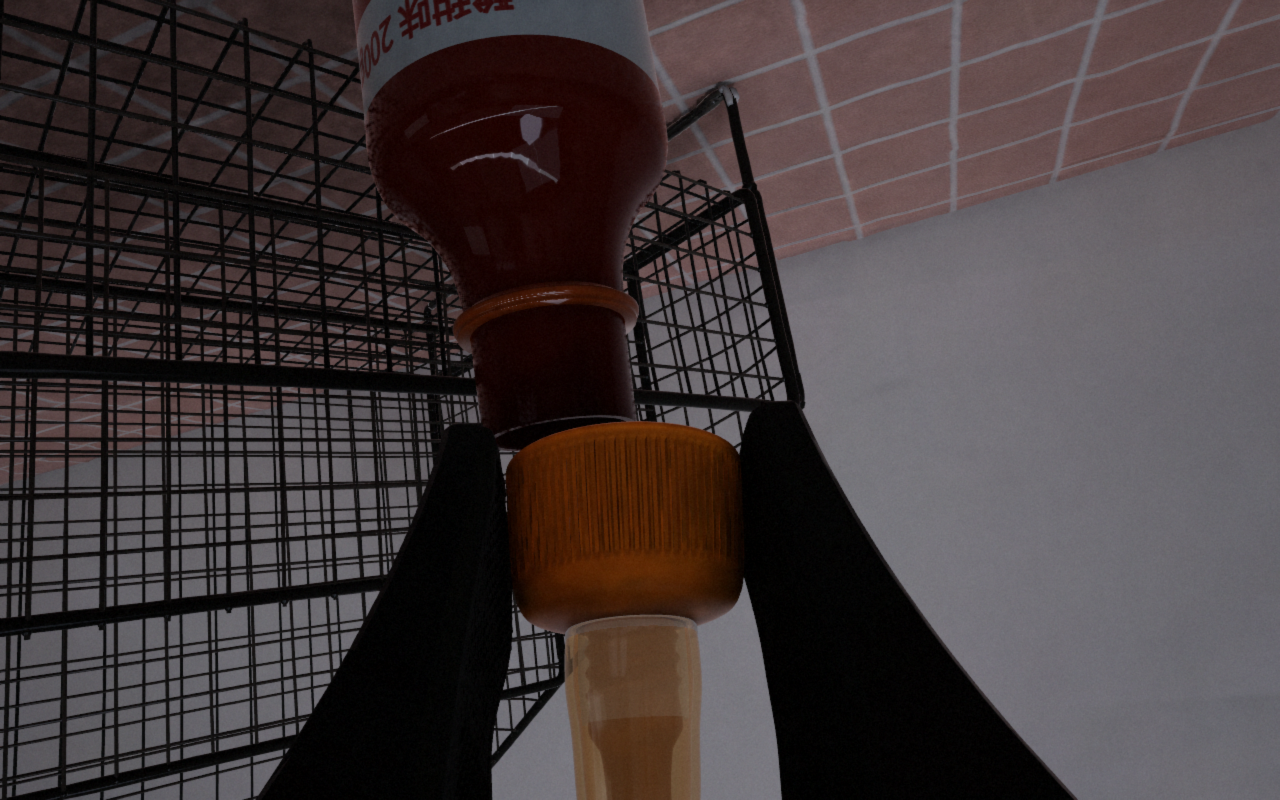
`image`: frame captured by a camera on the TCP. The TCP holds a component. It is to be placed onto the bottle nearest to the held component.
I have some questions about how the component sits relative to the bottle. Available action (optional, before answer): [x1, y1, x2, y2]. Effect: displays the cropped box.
[270, 170, 900, 800]
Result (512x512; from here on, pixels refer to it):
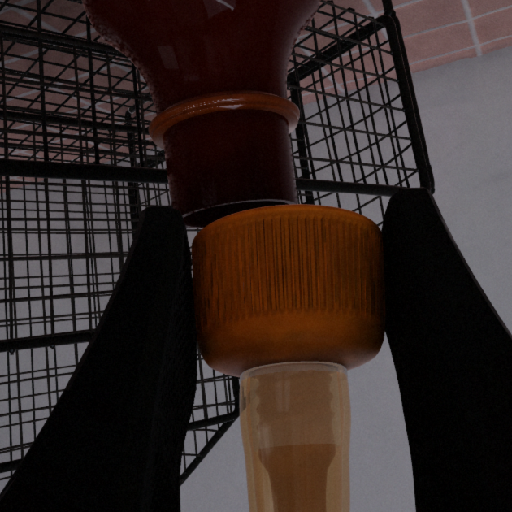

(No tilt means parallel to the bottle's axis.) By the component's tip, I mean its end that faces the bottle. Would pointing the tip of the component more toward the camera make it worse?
No

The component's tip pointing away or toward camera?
away

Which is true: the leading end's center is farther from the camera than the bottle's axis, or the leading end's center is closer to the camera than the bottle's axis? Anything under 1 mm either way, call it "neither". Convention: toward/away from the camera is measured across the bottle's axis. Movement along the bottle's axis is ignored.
Closer

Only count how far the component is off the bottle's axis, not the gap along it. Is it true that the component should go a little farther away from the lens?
Yes

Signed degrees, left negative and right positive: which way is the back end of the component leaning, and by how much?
-5°

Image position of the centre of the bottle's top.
[236, 214]

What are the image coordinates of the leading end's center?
[287, 242]

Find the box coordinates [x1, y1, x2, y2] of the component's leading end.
[191, 202, 381, 273]

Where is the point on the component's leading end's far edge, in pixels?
[287, 272]

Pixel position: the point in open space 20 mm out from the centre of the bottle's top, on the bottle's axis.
[250, 318]

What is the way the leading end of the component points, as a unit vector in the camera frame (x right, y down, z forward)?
[-0.06, -0.90, 0.44]

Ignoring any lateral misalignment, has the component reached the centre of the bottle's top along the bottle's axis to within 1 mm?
No

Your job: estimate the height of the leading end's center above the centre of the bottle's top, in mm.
8.9

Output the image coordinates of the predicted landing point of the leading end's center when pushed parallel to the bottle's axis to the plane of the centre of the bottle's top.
[279, 192]

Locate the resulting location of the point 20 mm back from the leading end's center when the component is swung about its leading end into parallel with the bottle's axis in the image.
[305, 361]

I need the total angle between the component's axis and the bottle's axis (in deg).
14
